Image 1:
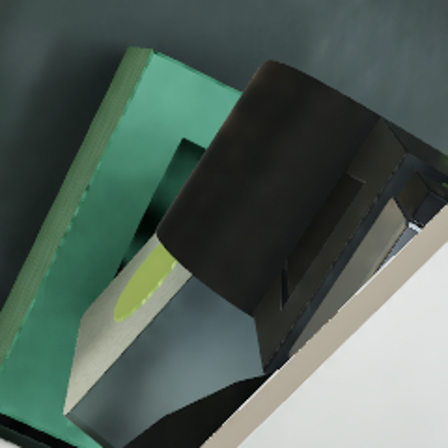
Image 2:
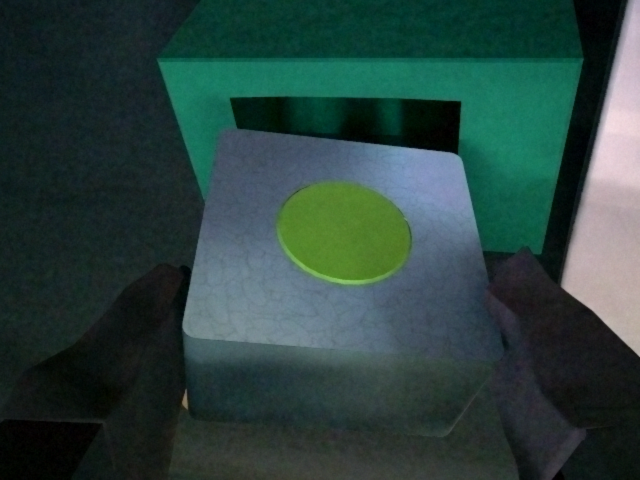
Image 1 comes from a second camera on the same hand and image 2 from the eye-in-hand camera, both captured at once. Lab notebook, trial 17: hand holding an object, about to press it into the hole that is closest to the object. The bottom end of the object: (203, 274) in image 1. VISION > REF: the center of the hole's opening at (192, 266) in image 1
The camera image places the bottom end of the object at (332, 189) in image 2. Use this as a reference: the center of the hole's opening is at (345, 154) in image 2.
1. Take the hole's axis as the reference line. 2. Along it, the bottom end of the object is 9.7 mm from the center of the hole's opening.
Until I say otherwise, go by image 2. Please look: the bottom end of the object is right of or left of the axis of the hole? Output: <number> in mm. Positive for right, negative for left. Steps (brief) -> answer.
Leading end at (332, 189), hole at (345, 154)
Gap along the axis ≈ 9.7 mm
Pushed straight in, it lands at (342, 154)
Its miss has a component of 3.0 px left
Scale that way ≈ 5.6 px/mm
Offset = 3.0 / 5.6 = 0.5 mm
Answer: -0.5

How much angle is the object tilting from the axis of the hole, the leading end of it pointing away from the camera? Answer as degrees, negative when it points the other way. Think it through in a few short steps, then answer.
If it were straight, the object would be seen about 43° from end-on
It's seen about 44° from end-on
Its rear end leans 44 - 43 = 1° farther from the camera, so its leading end points closer to the camera
Answer: -1

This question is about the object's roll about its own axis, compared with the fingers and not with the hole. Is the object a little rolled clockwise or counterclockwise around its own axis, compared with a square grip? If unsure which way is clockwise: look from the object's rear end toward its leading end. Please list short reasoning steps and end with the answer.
Across its leading end, its midline runs from (219, 178) to (441, 201)
Square in the fingers, that would run from (221, 192) to (445, 187)
So it's rolled about 10° clockwise
Answer: Clockwise

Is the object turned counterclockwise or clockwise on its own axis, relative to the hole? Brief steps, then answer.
Across its leading end, its midline runs from (219, 178) to (441, 201)
Matched to the hole, that would run from (222, 198) to (445, 180)
So it's rolled about 14° clockwise
Answer: Clockwise

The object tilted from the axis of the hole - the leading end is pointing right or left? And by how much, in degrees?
Left, 11°

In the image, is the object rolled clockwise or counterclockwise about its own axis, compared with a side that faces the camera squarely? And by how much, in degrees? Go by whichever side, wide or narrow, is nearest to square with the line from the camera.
Clockwise, 9°
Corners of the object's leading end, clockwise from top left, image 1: (229, 150), (326, 232), (178, 395), (81, 315)
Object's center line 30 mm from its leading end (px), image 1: (209, 347)
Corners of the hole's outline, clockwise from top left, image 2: (228, 95), (461, 99), (454, 208), (254, 197)
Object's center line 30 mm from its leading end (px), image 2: (333, 344)
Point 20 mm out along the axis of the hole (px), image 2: (323, 233)
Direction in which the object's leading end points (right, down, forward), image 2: [0.01, -0.75, 0.66]
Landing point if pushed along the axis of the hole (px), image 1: (194, 263)

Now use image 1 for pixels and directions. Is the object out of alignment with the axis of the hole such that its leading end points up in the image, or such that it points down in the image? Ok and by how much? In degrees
Up, 8°
